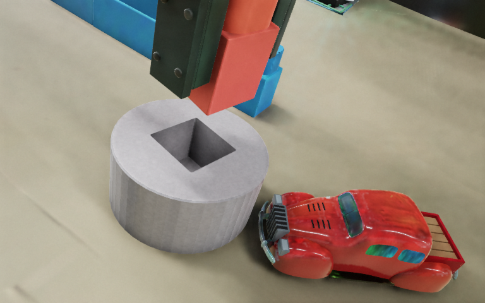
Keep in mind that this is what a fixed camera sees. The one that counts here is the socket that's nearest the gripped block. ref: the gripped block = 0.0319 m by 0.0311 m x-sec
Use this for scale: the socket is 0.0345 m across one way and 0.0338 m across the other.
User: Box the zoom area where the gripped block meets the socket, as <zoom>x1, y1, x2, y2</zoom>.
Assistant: <zoom>30, 0, 330, 300</zoom>
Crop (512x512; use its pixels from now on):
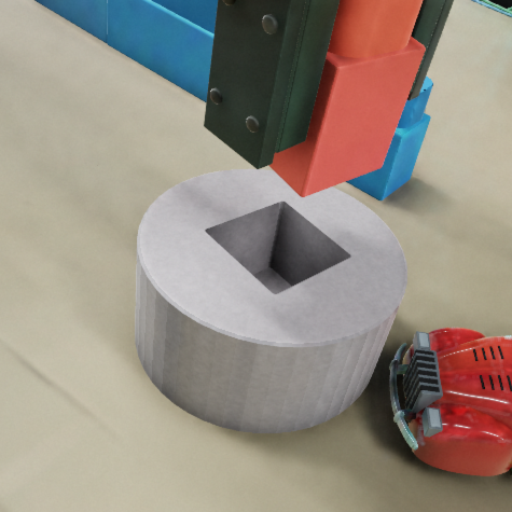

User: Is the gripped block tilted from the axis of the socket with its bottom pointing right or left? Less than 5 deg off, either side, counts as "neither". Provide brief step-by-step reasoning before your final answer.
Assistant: Bottom at (308, 148)
30 mm back along its center line: (333, 54)
If it were straight, that would be at (330, 48)
The difference has a component of 4.0 px right
At about 3.96 px/mm, that's 4.0 / 3.96 = 1.0 mm
Its upper end leans asin(1.0 / 30) = 2° that way, so its bottom points left
So: neither

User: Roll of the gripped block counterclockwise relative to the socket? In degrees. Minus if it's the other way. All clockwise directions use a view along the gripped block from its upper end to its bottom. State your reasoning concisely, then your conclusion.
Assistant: Across its bottom, its midline runs from (274, 117) to (344, 182)
Matched to the socket, that would run from (272, 118) to (346, 181)
So it's rolled about 2° clockwise
So: -2

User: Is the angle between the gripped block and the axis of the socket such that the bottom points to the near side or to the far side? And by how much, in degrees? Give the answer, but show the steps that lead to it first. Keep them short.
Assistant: Bottom at (308, 148)
30 mm back along its center line: (333, 54)
If it were straight, that would be at (330, 48)
The difference has a component of 4.3 px to the near side
At about 1.49 px/mm, that's 4.3 / 1.49 = 2.9 mm
Its upper end leans asin(2.9 / 30) = 6° that way, so its bottom points to the far side
So: far side, 6 deg

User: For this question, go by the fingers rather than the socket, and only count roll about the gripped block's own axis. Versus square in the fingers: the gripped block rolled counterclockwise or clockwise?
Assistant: clockwise

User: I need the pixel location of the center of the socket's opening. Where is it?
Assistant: (279, 243)

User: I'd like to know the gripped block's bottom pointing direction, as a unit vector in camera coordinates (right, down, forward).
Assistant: [-0.27, 0.68, 0.68]

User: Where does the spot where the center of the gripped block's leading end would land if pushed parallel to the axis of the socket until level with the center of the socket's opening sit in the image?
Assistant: (287, 245)
